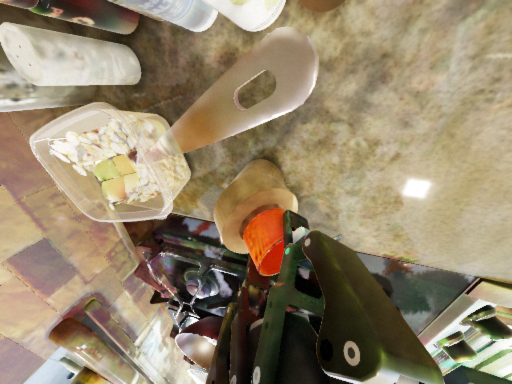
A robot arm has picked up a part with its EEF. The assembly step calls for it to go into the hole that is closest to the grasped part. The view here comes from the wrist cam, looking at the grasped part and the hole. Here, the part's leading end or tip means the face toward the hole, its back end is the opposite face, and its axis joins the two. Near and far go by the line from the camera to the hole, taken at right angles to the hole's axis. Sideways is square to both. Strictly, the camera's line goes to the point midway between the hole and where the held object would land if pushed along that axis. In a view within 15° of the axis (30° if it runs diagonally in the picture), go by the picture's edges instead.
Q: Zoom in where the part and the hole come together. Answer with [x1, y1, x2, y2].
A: [200, 150, 300, 250]
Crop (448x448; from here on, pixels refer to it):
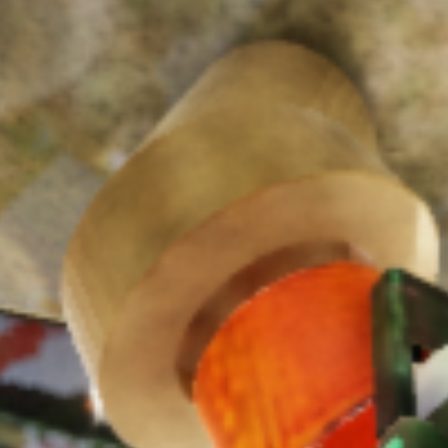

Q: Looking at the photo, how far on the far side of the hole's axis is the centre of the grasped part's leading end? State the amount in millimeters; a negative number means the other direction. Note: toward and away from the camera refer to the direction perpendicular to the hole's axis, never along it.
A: -2.3

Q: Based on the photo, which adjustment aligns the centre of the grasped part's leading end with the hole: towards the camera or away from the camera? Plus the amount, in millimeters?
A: 2.3 mm away

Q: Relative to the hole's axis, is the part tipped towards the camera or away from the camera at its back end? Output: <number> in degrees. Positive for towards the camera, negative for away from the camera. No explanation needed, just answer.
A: -1

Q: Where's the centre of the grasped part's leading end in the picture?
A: [295, 347]

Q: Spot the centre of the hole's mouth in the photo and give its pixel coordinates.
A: [283, 332]

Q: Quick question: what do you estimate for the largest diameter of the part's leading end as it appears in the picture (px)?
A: 229

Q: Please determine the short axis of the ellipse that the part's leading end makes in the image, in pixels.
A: 128

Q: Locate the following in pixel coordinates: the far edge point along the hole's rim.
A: [319, 384]

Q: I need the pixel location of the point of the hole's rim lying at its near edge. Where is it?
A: [239, 269]

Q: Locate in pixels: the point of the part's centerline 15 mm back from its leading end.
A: [331, 397]

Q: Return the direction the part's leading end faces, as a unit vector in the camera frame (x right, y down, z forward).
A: [-0.45, -0.55, 0.70]

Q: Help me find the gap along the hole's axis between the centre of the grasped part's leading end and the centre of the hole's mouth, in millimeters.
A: 6.7

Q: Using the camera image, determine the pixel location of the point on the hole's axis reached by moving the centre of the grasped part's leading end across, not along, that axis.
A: [297, 353]

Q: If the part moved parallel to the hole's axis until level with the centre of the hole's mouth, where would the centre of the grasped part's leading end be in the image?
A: [281, 326]
